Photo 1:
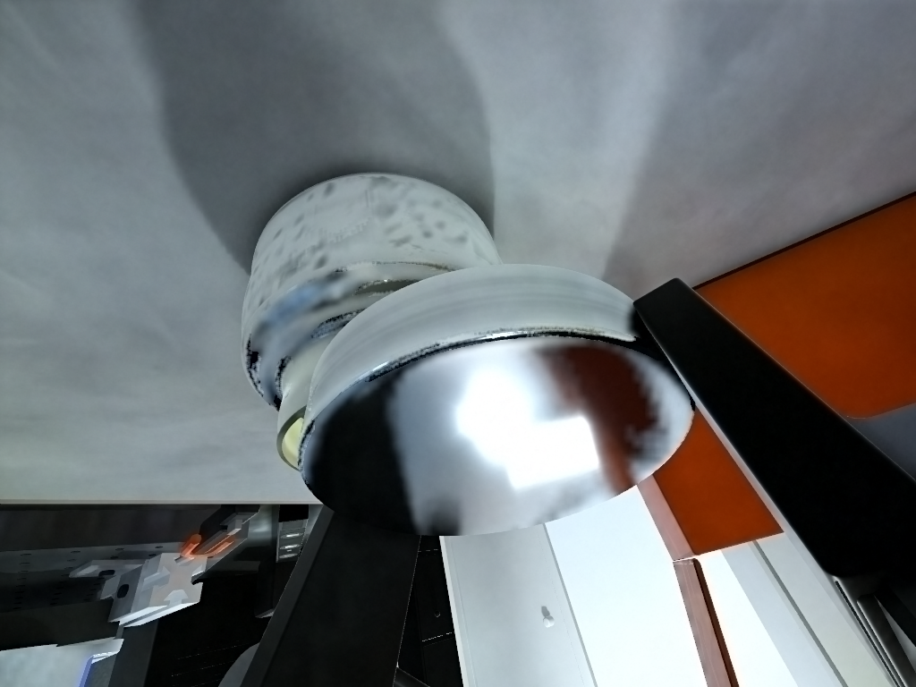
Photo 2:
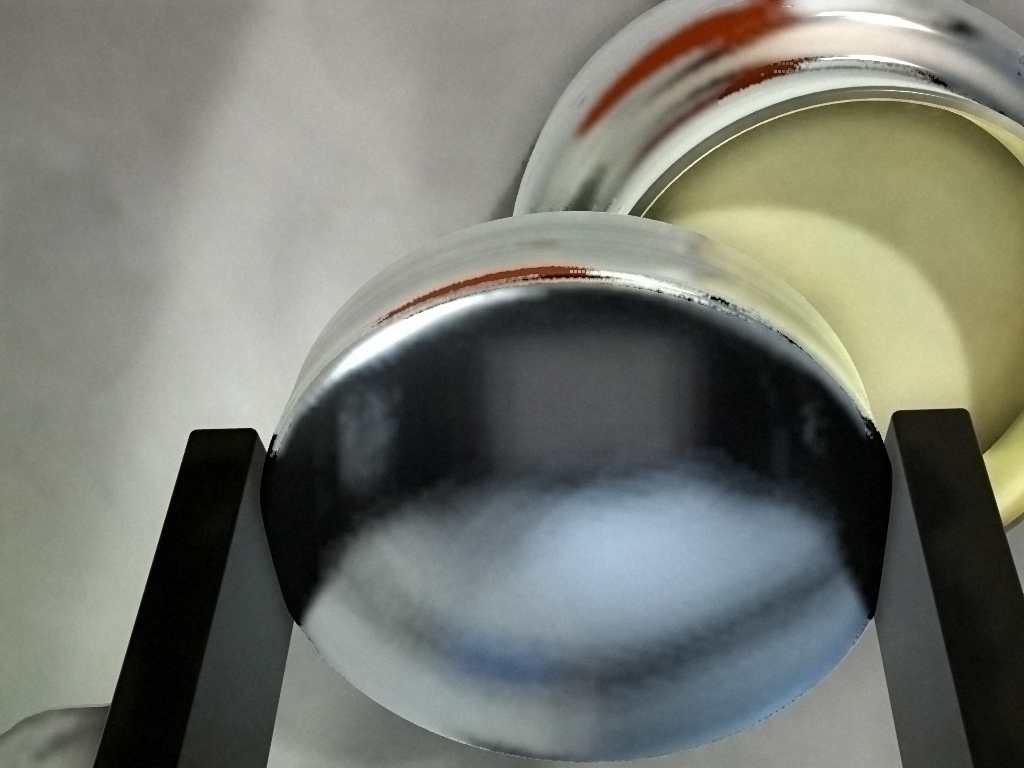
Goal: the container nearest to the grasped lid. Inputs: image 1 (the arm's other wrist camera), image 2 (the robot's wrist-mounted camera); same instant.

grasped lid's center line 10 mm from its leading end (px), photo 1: (496, 454)
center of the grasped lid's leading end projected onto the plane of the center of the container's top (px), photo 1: (477, 372)
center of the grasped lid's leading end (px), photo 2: (574, 479)
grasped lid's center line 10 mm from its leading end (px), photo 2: (572, 539)
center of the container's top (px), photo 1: (404, 440)
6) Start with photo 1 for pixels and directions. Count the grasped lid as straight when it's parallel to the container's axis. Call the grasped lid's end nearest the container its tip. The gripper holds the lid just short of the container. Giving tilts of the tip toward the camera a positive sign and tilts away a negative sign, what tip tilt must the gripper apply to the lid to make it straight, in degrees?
+8.7°
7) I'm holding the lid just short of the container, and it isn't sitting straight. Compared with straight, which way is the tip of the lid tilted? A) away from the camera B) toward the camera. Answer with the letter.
A
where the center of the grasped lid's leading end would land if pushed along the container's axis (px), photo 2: (575, 448)
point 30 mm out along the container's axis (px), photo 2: (926, 487)
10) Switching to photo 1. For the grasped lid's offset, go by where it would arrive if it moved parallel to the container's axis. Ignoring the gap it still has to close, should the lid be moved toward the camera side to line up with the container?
No
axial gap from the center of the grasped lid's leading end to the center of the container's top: 8 mm
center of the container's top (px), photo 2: (847, 361)
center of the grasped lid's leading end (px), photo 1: (486, 406)
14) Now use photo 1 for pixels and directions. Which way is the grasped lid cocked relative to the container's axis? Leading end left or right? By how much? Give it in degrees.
5.6° right
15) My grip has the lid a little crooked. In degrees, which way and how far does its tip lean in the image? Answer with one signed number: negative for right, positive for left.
-5.6°
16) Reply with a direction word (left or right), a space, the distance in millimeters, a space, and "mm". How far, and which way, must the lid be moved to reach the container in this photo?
left 19 mm
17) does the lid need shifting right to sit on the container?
no
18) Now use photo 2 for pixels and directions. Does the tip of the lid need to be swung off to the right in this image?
No.
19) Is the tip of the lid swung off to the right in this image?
Yes.
